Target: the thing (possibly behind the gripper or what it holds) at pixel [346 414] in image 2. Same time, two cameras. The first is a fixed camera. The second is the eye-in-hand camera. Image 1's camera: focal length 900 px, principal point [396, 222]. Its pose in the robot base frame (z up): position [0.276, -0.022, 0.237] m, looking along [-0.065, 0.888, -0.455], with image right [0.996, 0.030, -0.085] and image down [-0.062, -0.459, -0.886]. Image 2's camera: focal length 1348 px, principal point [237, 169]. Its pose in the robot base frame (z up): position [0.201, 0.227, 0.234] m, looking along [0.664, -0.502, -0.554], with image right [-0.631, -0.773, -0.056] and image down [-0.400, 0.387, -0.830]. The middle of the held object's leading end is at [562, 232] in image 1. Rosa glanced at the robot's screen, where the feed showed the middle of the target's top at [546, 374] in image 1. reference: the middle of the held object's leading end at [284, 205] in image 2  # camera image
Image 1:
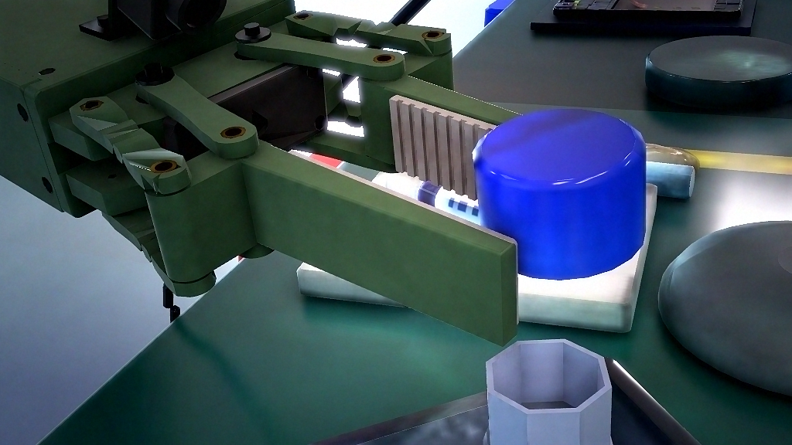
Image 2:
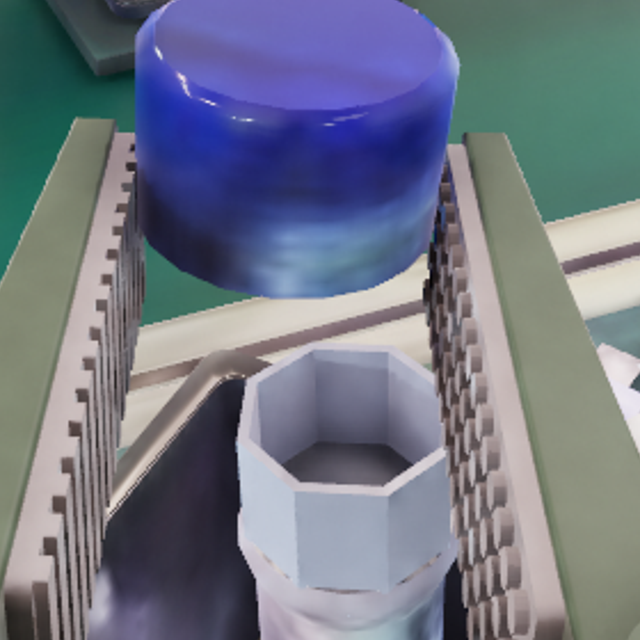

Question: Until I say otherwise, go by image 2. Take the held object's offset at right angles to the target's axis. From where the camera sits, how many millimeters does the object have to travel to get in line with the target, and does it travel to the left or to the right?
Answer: 6.7 mm, to the right
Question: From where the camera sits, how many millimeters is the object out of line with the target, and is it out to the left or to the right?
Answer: 6.7 mm, to the left
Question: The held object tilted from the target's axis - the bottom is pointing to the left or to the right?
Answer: left
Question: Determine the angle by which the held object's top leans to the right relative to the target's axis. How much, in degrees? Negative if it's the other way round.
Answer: 6
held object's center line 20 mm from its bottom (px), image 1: [557, 149]
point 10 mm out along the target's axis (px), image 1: [546, 337]
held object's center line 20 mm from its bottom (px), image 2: [296, 50]
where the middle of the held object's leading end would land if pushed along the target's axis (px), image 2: [293, 416]
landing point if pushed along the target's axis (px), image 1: [562, 359]
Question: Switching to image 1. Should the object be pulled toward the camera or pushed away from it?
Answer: pulled
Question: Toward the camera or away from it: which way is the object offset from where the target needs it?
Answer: Away
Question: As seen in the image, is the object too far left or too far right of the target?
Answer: Too far right
